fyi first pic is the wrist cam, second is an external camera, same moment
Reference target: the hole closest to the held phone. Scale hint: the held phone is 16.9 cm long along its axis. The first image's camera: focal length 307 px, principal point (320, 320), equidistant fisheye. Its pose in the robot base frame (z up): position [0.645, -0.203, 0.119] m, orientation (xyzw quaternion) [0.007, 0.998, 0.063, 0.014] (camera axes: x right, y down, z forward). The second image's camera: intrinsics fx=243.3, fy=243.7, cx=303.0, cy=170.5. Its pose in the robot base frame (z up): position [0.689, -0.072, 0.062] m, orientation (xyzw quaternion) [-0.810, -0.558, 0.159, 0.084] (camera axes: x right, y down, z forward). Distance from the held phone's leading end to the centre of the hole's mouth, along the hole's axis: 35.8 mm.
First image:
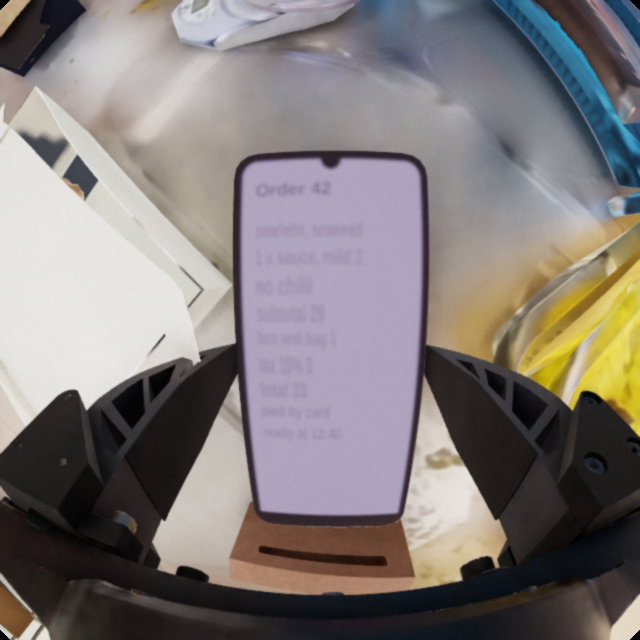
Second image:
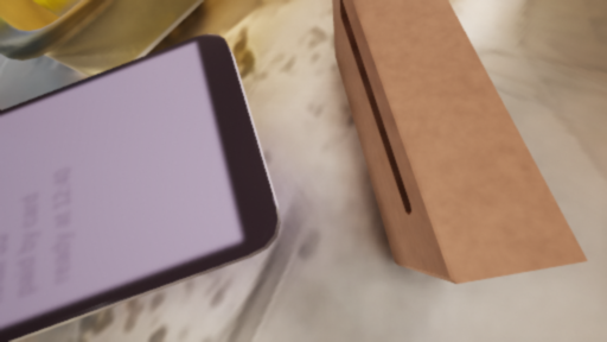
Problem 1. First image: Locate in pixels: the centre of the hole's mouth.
(323, 557)

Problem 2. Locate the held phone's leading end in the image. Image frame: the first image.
(328, 524)

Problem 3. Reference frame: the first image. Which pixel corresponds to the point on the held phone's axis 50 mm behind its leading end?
(329, 445)

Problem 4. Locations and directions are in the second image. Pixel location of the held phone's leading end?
(252, 119)

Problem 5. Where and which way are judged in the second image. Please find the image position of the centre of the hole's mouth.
(368, 92)

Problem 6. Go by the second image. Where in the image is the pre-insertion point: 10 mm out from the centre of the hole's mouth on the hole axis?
(336, 100)

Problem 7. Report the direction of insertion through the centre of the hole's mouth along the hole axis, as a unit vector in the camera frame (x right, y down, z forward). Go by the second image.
[0.97, -0.22, -0.10]

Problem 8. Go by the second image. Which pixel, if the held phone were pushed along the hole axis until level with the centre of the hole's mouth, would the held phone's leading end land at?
(372, 88)

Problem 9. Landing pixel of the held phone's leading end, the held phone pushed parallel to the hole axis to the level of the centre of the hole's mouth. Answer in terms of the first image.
(318, 563)

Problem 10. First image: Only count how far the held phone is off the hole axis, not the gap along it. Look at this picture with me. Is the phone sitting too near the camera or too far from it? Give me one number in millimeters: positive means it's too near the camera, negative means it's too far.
+6 mm

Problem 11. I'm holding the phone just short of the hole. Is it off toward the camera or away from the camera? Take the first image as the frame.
It's off toward the camera.

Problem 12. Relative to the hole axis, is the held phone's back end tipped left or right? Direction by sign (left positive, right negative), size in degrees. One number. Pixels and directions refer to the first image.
8

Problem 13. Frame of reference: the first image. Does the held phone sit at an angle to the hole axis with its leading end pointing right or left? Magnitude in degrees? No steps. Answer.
Right, 8°

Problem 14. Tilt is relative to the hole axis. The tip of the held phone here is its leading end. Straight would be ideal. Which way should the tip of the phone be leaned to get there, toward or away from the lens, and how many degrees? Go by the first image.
Toward the lens, 3°

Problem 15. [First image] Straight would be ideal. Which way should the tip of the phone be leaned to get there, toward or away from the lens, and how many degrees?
Toward the lens, 3°

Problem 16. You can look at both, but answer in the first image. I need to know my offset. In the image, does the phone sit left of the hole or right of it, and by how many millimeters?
Left of it, 2 mm

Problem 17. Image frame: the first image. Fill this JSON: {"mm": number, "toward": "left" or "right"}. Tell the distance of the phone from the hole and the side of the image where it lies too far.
{"mm": 2, "toward": "left"}

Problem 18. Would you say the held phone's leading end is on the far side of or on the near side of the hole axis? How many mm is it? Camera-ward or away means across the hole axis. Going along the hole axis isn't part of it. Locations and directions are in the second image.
Near side, 6 mm

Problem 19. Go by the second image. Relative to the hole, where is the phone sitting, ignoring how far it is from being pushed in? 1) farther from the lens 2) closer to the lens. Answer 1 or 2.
2
